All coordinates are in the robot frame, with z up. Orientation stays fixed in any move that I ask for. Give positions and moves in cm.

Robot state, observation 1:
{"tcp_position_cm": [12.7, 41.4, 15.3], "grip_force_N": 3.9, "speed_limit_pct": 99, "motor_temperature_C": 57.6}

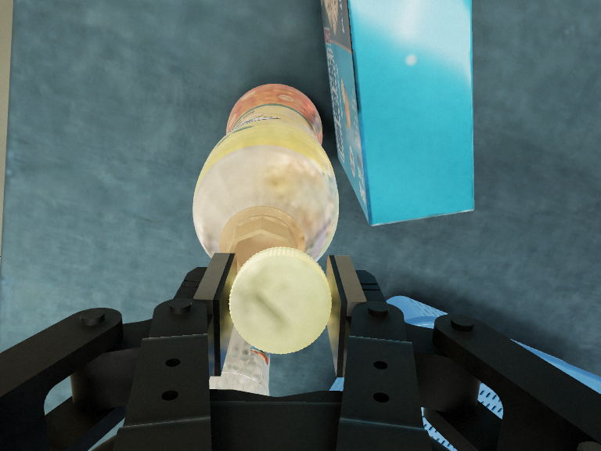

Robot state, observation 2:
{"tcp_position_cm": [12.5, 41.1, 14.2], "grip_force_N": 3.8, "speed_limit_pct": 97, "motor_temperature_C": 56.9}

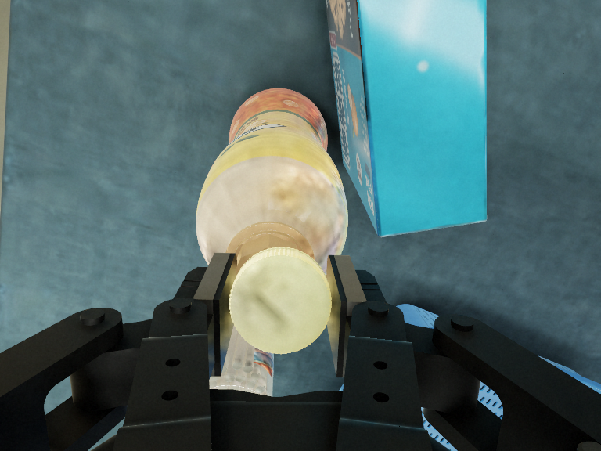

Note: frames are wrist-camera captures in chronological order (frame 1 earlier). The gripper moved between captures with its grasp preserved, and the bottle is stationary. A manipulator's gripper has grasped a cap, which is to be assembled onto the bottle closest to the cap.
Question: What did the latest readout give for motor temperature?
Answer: 56.9 C
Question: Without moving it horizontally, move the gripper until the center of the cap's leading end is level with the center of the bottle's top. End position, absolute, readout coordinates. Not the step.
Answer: [12.5, 41.1, 13.4]
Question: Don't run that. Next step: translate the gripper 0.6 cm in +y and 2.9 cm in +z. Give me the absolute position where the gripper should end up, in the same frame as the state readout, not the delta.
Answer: [12.5, 41.7, 17.1]
